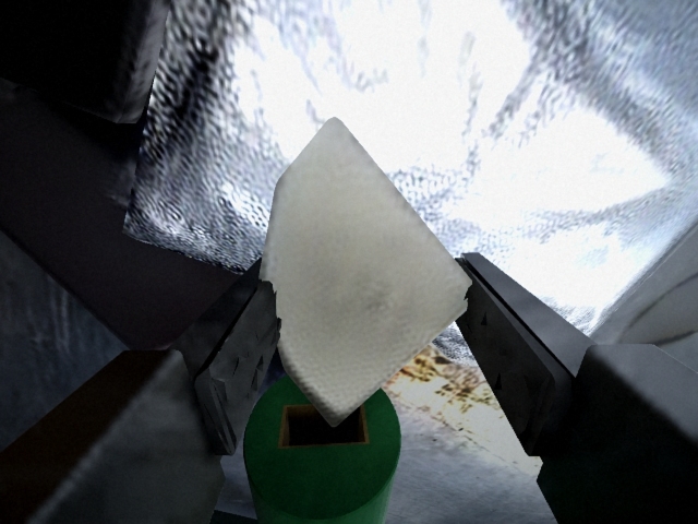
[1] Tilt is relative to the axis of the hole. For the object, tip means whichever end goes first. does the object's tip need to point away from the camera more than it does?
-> yes

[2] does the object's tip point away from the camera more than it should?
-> no

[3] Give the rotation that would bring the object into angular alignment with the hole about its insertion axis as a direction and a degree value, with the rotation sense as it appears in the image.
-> anticlockwise 7 deg

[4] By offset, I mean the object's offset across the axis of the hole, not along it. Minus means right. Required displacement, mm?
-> 3.3 mm

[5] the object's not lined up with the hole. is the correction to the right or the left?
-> to the left
